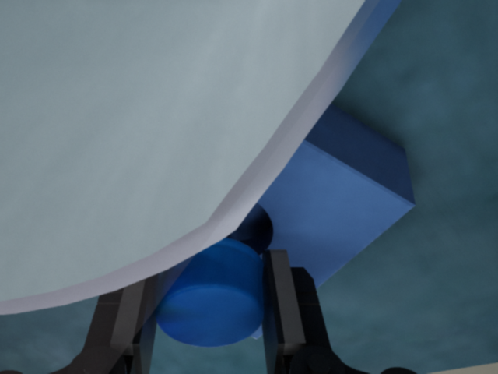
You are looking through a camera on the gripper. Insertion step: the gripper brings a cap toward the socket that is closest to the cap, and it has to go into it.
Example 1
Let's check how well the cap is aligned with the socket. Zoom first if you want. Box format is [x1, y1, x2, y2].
[130, 120, 370, 360]
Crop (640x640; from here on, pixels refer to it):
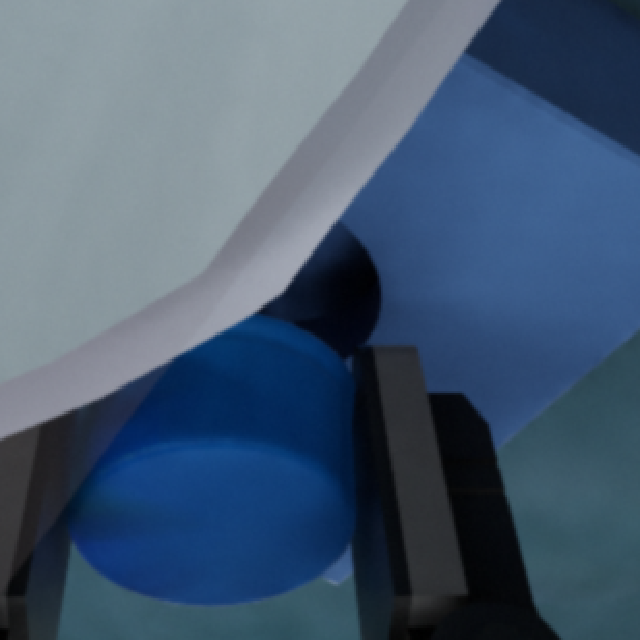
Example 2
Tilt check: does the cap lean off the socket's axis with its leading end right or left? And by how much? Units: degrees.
left, 10 degrees
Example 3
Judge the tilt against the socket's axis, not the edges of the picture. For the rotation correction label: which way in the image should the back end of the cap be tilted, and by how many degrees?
Left, 10°
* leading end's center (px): (216, 401)
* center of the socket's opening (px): (244, 285)
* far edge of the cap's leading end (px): (193, 488)
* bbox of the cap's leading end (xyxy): [71, 300, 357, 489]
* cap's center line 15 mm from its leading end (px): (212, 511)
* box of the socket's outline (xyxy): [110, 178, 381, 379]
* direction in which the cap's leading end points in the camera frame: [-0.04, -0.64, 0.77]
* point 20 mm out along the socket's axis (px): (211, 411)
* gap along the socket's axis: 16 mm
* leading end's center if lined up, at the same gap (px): (218, 385)
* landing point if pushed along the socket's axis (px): (242, 301)
